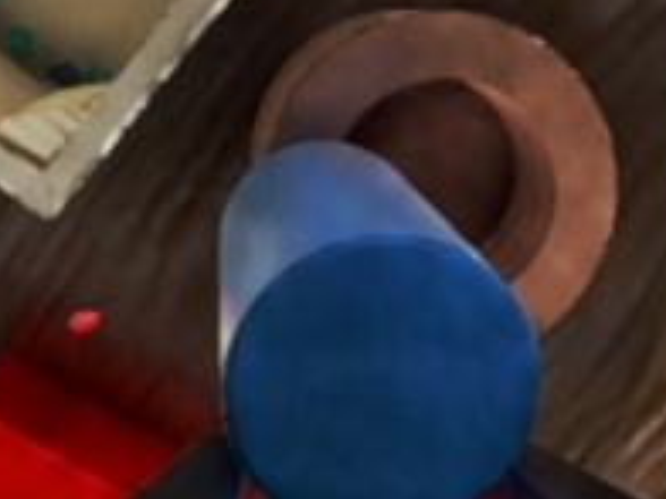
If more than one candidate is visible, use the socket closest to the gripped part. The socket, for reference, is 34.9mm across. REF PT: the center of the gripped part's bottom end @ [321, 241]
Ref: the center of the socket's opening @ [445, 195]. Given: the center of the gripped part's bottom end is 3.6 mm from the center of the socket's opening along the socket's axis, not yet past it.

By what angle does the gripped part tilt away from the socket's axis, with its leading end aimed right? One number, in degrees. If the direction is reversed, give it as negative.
0
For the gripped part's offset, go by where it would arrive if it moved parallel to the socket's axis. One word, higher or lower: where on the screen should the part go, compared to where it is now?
higher
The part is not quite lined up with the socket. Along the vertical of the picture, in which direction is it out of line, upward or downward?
Downward
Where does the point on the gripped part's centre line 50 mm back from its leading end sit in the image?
[372, 356]
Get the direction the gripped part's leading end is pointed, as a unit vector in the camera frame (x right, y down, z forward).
[-0.06, -0.32, 0.95]
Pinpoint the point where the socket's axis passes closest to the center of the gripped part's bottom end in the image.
[450, 200]
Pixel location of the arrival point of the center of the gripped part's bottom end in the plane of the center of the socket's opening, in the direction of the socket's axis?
[319, 236]
